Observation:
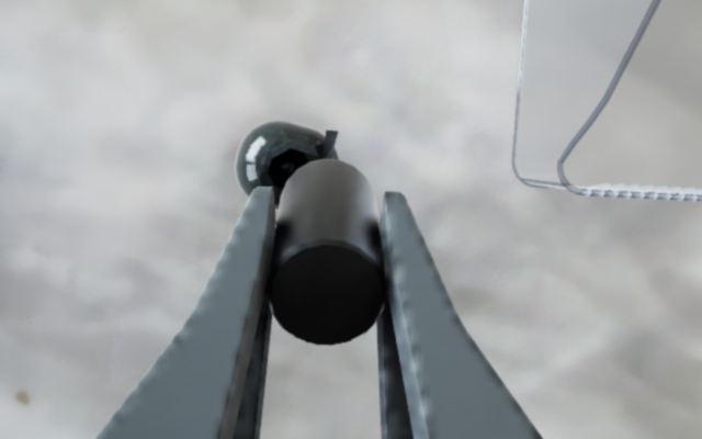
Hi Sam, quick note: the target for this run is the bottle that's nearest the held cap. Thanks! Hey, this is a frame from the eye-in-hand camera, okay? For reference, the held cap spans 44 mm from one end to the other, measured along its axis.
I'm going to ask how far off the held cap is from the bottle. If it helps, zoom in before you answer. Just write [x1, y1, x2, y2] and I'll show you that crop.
[250, 100, 500, 350]
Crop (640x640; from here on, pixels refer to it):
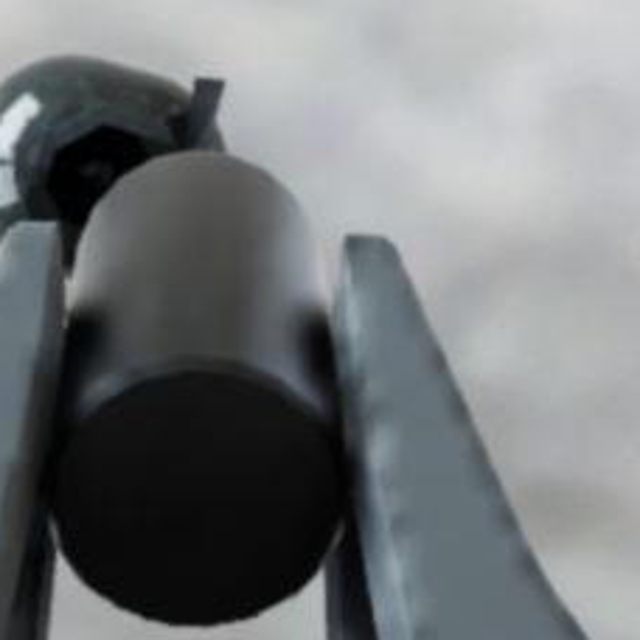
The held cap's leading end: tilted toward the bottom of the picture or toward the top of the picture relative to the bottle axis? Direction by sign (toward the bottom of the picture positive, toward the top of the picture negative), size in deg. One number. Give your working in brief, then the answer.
Leading end at (199, 267)
30 mm back along its center line: (198, 409)
If it were straight, that would be at (236, 307)
The difference has a component of 103.3 px toward the bottom of the picture
At about 14.68 px/mm, that's 103.3 / 14.68 = 7.0 mm
Its tail end leans asin(7.0 / 30) = 13° that way, so its leading end points toward the top of the picture
Answer: -13
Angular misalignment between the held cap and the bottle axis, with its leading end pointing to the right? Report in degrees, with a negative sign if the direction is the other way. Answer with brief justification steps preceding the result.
Leading end at (199, 267)
30 mm back along its center line: (198, 409)
If it were straight, that would be at (236, 307)
The difference has a component of 37.4 px to the left
At about 14.77 px/mm, that's 37.4 / 14.77 = 2.5 mm
Its tail end leans asin(2.5 / 30) = 5° that way, so its leading end points to the right
Answer: 5
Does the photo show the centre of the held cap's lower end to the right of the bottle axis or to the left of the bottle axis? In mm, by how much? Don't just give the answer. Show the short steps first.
Leading end at (199, 267), bottle at (112, 195)
Gap along the axis ≈ 12.9 mm
Pushed straight on, it lands at (188, 254)
Its miss has a component of 75.7 px to the right
Scale that way ≈ 10.88 px/mm
Offset = 75.7 / 10.88 = 7.0 mm
Answer: 7.0 mm right
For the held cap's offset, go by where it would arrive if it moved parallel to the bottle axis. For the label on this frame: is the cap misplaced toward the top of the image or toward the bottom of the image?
Bottom
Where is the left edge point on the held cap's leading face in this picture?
(77, 264)
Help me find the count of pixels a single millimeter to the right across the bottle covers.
11.0
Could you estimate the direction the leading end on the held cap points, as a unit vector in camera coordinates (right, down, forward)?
[-0.03, -0.34, 0.94]
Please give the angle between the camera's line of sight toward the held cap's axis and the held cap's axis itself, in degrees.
19
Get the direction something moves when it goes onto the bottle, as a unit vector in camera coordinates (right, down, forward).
[-0.12, -0.11, 0.99]
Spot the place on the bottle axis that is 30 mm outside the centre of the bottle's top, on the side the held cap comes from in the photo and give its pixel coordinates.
(124, 214)
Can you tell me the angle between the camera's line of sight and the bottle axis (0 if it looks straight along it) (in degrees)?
3
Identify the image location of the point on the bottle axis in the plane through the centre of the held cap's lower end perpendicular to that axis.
(116, 203)
